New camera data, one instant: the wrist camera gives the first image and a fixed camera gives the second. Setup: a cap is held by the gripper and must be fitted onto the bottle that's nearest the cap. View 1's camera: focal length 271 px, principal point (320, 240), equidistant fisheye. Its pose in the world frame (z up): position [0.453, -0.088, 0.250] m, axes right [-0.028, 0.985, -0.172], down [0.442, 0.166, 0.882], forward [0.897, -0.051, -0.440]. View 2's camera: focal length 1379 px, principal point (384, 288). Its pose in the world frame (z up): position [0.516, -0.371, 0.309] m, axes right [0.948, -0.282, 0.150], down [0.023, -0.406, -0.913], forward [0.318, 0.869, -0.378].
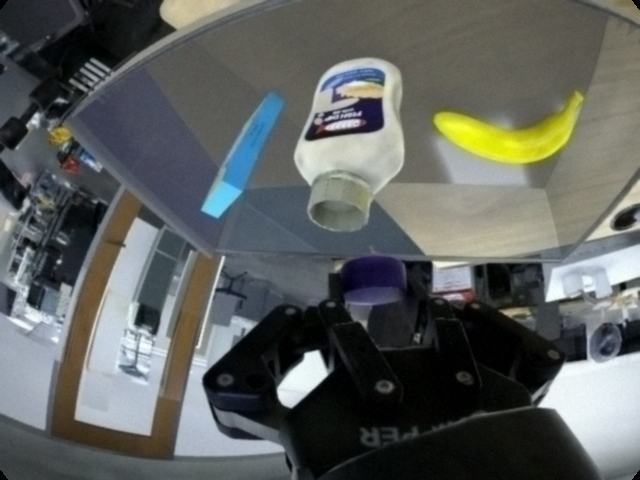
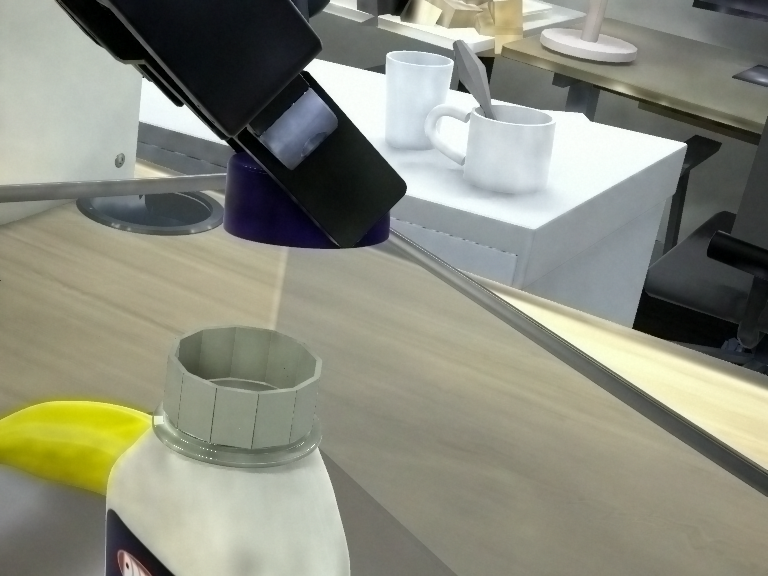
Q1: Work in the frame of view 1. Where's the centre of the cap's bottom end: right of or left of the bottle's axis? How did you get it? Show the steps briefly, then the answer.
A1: Leading end at (371, 269), bottle at (337, 216)
Gap along the axis ≈ 22.0 mm
Pushed straight on, it lands at (374, 237)
Its miss has a component of 39.4 px right
Scale that way ≈ 1.62 px/mm
Offset = 39.4 / 1.62 = 24.3 mm
Answer: right
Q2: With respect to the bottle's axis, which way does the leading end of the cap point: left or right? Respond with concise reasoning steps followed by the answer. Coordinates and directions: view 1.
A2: Leading end at (371, 269)
10 mm back along its center line: (372, 284)
If it were straight, that would be at (370, 284)
The difference has a component of 2.6 px right
At about 1.65 px/mm, that's 2.6 / 1.65 = 1.6 mm
Its rear end leans asin(1.6 / 10) = 9° that way, so its leading end points left
Answer: left
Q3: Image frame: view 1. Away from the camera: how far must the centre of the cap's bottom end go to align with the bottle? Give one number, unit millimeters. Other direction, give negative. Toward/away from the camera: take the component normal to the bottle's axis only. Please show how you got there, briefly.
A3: View 1: leading end at (371, 269), bottle at (337, 216)
View 2: leading end at (305, 231), bottle at (246, 357)
Let g be the gap along the axis, d the offset away from view 1's camera, and s the offset to the right in view 1
s ≈ 24.3 mm
In view 1 it looks 28.0 mm out along the axis: 0.85 g + 0.52 d - 0.05 s = 28.0
In view 2 it looks 10.6 mm across the axis (right is positive): 0.94 d - 0.33 s = 10.6
Solving: g = 22.3 mm, d = 19.8 mm
Answer: -19.8
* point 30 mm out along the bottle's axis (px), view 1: (329, 264)
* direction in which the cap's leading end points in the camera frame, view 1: [0.01, -0.89, 0.46]
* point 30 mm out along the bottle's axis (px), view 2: (261, 238)
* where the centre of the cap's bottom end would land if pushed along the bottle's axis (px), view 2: (294, 311)
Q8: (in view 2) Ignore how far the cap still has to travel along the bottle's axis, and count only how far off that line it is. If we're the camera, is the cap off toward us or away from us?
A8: away from us
